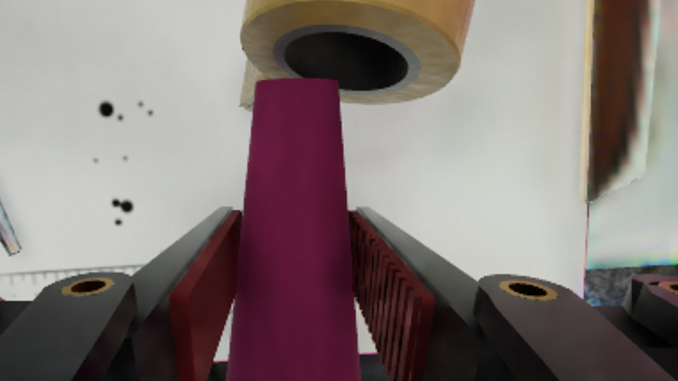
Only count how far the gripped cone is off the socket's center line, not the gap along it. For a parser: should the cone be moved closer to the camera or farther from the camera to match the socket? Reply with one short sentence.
It should be moved closer to the camera.
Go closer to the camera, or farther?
Closer.
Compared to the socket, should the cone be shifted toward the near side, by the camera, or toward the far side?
Toward the near side, 3.7 mm.
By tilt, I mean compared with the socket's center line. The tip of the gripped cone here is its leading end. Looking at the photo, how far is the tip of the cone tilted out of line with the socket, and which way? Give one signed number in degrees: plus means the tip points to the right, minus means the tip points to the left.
-10°
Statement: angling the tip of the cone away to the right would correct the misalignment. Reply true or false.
true
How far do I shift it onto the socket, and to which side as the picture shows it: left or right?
11.2 mm to the right
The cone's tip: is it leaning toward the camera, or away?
toward
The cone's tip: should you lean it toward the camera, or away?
away
